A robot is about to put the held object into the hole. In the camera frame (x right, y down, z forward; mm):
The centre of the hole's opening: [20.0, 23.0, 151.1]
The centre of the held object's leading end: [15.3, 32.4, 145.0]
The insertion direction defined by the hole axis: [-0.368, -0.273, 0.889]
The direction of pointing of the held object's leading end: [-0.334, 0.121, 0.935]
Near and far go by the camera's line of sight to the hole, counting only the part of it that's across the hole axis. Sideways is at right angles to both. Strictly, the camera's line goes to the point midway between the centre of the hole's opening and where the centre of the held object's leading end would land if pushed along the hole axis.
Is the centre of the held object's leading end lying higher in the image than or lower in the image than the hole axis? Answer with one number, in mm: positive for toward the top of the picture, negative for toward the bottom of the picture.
-10.4
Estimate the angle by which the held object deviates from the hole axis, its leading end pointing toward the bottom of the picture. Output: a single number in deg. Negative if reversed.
15
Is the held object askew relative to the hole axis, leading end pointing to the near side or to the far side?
far side
